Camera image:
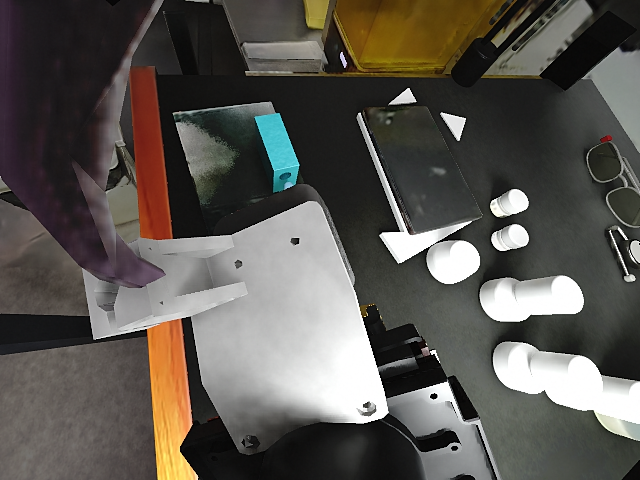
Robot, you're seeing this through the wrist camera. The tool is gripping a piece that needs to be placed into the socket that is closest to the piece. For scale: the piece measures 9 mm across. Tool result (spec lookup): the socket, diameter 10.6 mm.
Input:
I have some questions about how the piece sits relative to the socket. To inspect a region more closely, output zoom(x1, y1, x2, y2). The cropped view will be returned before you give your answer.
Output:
zoom(220, 130, 320, 230)
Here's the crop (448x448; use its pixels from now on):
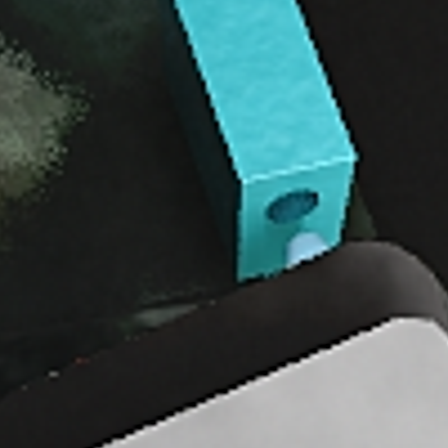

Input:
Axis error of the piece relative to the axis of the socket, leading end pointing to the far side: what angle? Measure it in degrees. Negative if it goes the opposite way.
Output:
-2

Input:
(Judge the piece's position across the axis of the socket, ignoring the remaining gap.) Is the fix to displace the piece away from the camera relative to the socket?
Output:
Yes

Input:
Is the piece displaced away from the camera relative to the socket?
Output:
No

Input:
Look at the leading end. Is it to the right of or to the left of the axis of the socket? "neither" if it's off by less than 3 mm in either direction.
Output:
neither
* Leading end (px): [303, 243]
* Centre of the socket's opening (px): [292, 206]
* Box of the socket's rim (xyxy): [264, 189, 320, 222]
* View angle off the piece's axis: 65 deg
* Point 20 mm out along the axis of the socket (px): [327, 302]
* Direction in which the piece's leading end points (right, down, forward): [-0.35, -0.92, 0.19]
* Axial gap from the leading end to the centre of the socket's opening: 9.2 mm
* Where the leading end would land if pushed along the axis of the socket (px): [286, 199]
